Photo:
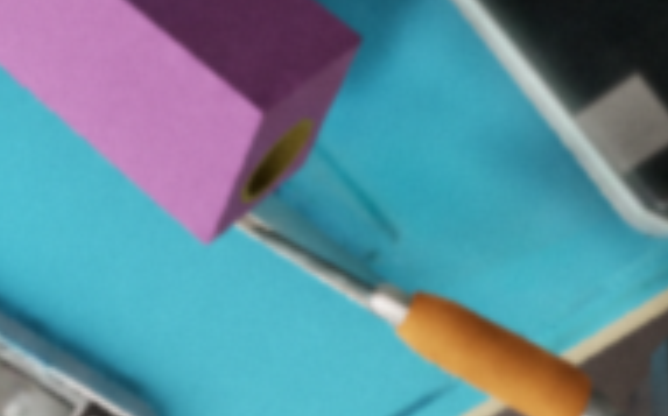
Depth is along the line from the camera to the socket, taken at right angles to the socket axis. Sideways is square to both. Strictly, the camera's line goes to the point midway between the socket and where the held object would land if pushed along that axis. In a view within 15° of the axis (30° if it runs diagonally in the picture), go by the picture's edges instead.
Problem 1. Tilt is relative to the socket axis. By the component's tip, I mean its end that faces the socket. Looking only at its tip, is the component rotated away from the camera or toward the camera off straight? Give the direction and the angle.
Toward the camera, 13°
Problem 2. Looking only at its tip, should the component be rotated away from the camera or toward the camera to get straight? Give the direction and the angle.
Away from the camera, 13°
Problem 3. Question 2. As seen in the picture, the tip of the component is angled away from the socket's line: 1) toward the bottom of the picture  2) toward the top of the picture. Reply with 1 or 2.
1
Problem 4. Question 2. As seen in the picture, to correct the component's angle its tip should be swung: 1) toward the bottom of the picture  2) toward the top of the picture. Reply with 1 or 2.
2
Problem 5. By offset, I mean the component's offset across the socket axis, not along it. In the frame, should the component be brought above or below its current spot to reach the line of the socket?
Above
